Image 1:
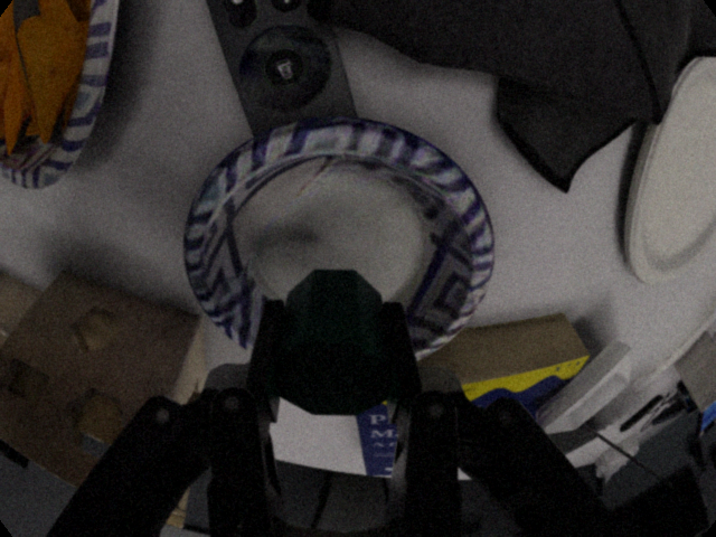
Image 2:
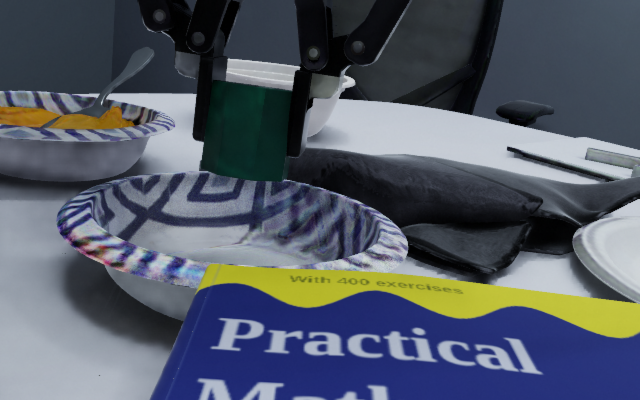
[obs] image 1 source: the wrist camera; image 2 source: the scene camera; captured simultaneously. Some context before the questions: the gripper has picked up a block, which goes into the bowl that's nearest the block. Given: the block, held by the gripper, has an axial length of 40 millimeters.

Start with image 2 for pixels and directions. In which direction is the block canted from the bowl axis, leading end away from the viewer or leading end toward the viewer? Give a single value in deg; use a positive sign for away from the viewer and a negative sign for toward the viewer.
-7
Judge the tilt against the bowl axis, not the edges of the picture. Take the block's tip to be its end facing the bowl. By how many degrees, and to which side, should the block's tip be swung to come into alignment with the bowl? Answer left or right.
2 degrees, right
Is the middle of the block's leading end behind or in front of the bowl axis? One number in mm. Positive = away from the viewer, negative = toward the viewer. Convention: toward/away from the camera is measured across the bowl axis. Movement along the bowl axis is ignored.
6.0
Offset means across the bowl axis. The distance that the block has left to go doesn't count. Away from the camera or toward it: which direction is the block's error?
Away from the camera.
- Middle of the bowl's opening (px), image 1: [337, 292]
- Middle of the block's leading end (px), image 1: [334, 308]
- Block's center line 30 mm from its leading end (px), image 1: [333, 363]
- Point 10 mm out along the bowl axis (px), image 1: [336, 308]
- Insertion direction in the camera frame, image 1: [-0.04, -0.60, 0.80]
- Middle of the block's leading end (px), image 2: [244, 173]
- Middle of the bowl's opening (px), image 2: [240, 211]
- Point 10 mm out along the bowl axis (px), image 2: [242, 190]
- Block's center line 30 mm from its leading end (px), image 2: [253, 107]
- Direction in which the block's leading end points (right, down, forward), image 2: [-0.15, 0.98, 0.16]
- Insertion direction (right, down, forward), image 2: [-0.13, 0.95, 0.28]
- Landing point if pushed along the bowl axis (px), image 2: [241, 207]
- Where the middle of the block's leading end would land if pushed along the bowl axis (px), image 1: [335, 282]
